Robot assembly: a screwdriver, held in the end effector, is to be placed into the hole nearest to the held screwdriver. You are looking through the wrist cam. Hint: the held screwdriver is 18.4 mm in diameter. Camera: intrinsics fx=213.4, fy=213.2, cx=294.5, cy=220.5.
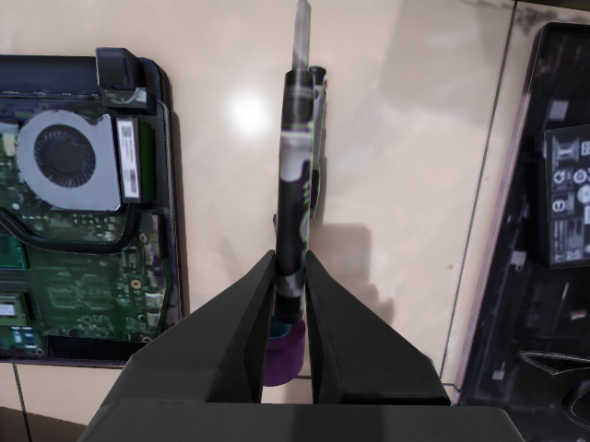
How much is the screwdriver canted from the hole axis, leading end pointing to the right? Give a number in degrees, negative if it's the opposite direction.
0.8
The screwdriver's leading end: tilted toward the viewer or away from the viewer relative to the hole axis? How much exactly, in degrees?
away, 8.6°
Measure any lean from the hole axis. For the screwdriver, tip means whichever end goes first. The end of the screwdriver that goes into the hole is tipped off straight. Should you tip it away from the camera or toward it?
toward
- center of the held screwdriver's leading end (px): [288, 313]
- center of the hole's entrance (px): [272, 325]
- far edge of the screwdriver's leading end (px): [288, 302]
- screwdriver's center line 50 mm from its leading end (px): [292, 233]
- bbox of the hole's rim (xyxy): [256, 315, 289, 336]
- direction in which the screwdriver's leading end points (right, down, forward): [-0.05, 0.95, 0.32]
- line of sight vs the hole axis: 53.7°
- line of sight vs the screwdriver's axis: 47.8°
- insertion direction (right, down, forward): [-0.05, 0.98, 0.17]
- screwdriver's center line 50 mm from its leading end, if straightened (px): [293, 228]
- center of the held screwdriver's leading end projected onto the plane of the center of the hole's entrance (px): [287, 326]
